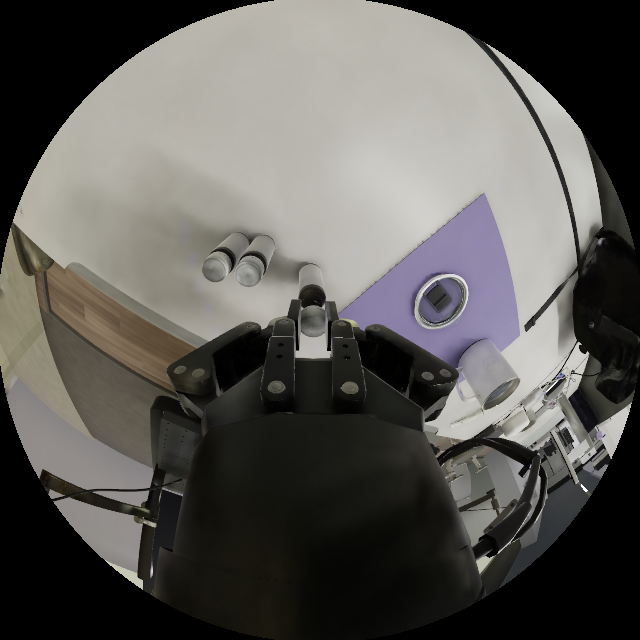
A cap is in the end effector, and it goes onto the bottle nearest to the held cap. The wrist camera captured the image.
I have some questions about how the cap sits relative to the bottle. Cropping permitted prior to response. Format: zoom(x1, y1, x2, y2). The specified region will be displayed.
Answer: zoom(260, 250, 360, 350)
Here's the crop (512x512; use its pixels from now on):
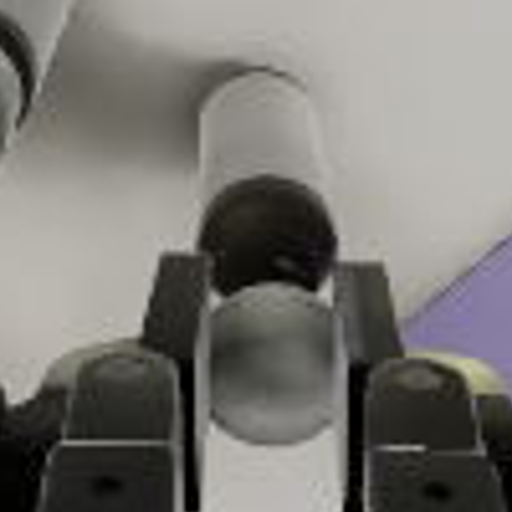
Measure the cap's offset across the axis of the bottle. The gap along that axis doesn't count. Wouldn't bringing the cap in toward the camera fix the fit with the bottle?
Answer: Yes
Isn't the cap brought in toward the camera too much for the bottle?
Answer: No
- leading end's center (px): (273, 340)
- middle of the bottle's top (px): (269, 280)
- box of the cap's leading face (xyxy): [204, 282, 343, 394]
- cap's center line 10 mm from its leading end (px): (273, 381)
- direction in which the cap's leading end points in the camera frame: [-0.01, -0.61, 0.79]
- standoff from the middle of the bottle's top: 14 mm
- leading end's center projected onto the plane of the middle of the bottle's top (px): (270, 290)
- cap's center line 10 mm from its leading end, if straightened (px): (276, 378)
